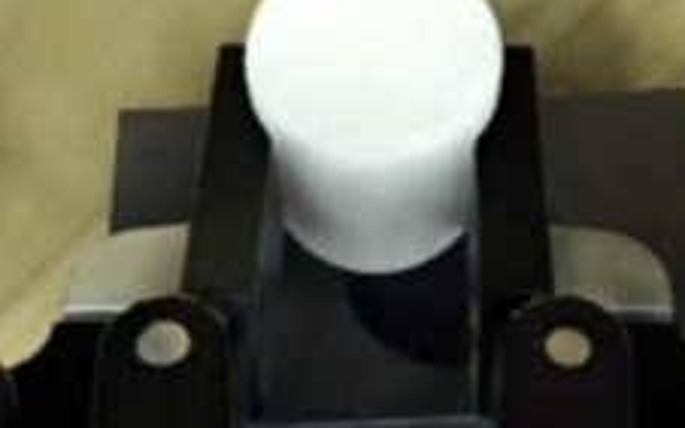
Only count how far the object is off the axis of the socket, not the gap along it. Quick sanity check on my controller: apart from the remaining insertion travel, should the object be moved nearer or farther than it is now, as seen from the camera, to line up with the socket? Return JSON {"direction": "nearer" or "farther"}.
{"direction": "nearer"}
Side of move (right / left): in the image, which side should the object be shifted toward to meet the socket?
Right
